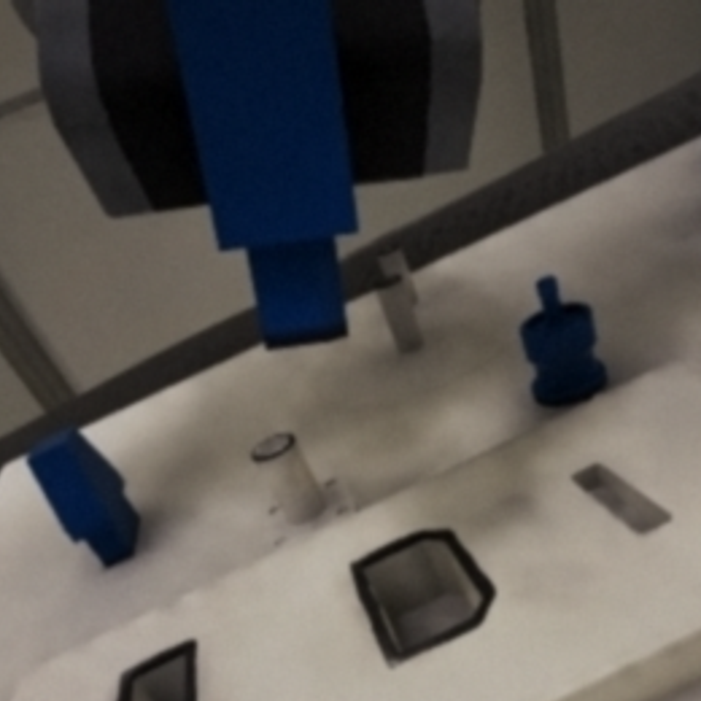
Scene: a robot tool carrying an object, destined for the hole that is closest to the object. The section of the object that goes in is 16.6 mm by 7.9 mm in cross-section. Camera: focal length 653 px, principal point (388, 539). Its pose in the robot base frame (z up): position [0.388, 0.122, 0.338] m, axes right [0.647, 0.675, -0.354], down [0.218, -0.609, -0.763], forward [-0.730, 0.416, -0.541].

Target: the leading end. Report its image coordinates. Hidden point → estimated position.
(309, 333)
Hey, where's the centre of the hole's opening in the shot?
(419, 584)
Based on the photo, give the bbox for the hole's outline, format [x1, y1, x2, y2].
[362, 535, 482, 652]
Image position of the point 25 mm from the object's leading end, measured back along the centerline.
(260, 42)
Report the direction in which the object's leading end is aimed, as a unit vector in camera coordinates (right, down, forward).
[0.12, 0.90, 0.43]
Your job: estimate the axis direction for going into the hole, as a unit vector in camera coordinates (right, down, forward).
[0.35, 0.76, 0.54]
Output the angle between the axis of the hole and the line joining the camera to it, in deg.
52°
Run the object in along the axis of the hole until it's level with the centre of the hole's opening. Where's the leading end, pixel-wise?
(413, 564)
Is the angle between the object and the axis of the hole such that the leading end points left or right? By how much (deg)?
Left, 15°
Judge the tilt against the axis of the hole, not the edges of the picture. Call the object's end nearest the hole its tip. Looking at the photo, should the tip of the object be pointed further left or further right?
It should be pointed further right.
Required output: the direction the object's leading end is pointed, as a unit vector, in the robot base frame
[-0.04, -0.29, -0.96]
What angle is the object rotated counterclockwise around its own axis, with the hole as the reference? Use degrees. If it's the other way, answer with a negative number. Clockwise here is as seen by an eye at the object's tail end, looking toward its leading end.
-8
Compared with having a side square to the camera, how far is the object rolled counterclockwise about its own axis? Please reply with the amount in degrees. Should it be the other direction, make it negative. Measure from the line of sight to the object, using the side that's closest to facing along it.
-2
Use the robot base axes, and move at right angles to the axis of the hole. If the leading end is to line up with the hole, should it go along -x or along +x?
+x
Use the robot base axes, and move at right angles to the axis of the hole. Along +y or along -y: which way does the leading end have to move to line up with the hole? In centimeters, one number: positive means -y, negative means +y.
0.26
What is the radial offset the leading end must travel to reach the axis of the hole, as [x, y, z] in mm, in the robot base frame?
[3.6, -2.6, 0.0]
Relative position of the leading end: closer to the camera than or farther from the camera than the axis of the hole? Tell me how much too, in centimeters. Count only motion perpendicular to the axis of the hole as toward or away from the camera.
Farther, 0.45 cm
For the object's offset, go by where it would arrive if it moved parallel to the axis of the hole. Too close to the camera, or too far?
Too far.
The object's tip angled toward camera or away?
toward
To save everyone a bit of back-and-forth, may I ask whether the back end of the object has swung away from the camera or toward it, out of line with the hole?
Away
